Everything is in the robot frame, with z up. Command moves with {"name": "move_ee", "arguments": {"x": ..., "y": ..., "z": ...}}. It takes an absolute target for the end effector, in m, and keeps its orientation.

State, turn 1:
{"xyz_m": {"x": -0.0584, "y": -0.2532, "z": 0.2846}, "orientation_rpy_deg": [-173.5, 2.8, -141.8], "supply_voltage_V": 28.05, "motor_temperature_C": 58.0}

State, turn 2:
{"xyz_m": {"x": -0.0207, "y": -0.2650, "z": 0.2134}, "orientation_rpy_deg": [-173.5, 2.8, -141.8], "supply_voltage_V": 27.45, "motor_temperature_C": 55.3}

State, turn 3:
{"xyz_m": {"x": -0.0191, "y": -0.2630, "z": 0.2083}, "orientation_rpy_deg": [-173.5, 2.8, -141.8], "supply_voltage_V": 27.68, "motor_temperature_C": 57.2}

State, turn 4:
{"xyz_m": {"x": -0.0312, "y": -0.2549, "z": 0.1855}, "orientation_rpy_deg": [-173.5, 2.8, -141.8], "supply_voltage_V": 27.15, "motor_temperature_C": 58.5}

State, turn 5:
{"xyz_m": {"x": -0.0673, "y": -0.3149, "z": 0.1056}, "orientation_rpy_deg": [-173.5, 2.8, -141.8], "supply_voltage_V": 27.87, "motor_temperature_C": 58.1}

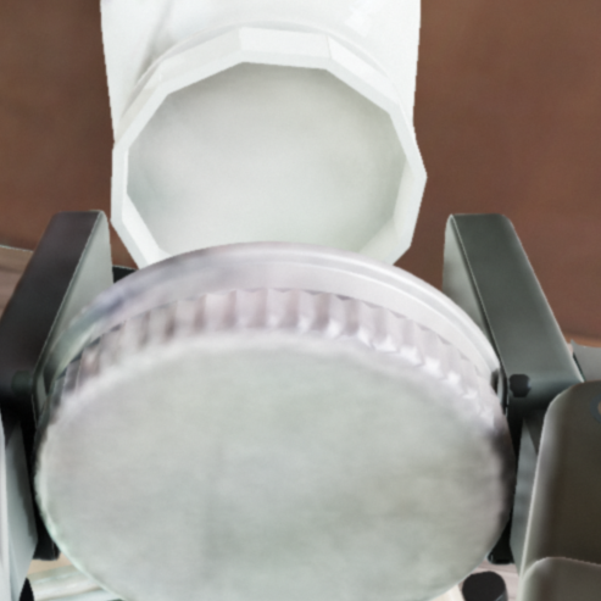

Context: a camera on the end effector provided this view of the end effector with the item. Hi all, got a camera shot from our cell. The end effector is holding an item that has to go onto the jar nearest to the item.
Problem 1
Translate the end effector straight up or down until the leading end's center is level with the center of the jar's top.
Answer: {"name": "move_ee", "arguments": {"x": -0.0673, "y": -0.3149, "z": 0.0700}}

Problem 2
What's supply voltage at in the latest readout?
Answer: 27.87 V

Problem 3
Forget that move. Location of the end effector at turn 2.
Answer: {"x": -0.0207, "y": -0.2650, "z": 0.2134}
